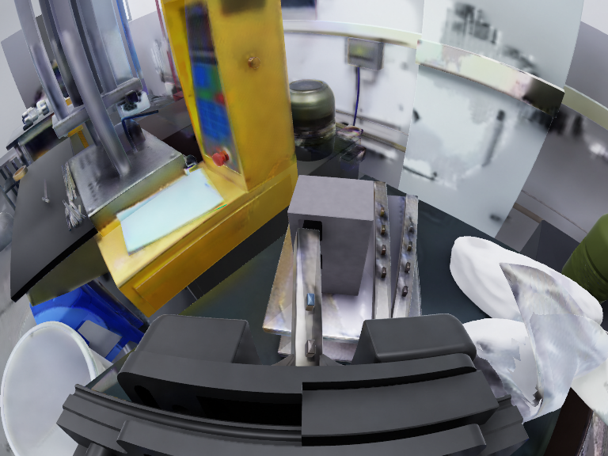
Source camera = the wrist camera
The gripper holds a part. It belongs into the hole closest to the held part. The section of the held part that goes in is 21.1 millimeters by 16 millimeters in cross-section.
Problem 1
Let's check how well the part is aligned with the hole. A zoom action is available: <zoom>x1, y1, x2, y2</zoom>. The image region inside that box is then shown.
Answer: <zoom>210, 200, 360, 350</zoom>
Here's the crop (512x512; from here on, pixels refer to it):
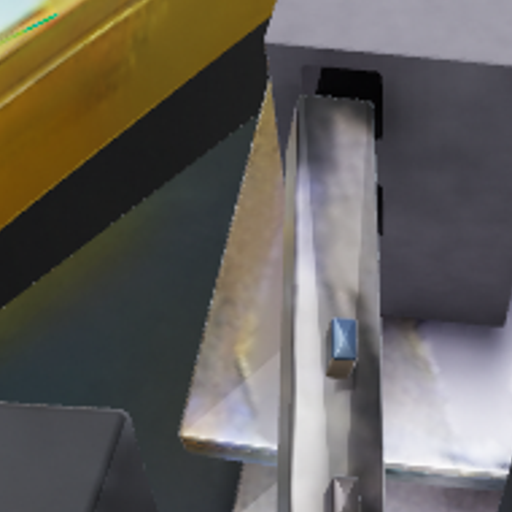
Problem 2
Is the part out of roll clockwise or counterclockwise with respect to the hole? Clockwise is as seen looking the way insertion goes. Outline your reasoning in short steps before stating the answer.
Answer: Across its leading end, its midline runs from (291, 122) to (364, 129)
Matched to the hole, that would run from (291, 126) to (365, 124)
So it's rolled about 11° clockwise
=> Clockwise
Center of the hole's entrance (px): (342, 103)
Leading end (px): (328, 125)
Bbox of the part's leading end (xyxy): [286, 90, 373, 157]
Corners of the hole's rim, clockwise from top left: (300, 64), (382, 72), (382, 141), (306, 133)
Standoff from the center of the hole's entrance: 6.4 mm
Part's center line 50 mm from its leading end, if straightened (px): (281, 329)
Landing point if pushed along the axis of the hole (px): (333, 103)
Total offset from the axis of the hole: 2.1 mm
